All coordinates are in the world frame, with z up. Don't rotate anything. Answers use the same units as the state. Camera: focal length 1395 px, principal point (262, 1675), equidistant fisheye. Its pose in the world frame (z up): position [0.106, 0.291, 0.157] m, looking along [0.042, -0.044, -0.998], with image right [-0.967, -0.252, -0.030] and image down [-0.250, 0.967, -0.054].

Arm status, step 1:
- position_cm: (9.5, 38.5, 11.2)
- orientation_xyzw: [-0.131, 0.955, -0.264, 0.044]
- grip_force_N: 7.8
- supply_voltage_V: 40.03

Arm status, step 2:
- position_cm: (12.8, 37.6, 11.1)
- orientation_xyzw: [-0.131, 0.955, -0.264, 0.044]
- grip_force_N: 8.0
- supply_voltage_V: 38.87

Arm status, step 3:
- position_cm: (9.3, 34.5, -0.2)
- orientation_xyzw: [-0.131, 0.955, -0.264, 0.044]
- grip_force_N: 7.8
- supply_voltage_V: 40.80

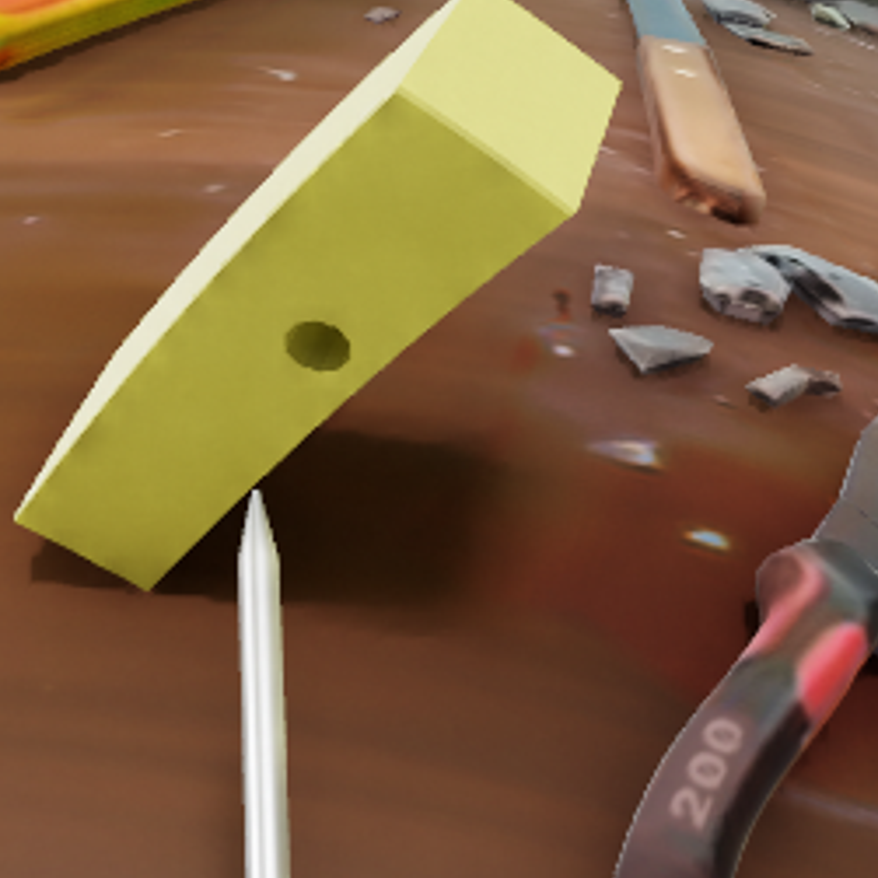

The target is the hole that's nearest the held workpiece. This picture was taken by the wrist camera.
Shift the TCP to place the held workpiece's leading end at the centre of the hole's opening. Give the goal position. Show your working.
Now at (9.3, 34.5, -0.2)
Move by (0.1, -3.1, 0.2)
x: 9.3 + 0.1 = 9.4
y: 34.5 - 3.1 = 31.4
z: -0.2 + 0.2 = 0.0
Answer: (9.4, 31.4, 0.0)
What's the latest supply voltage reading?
40.80 V
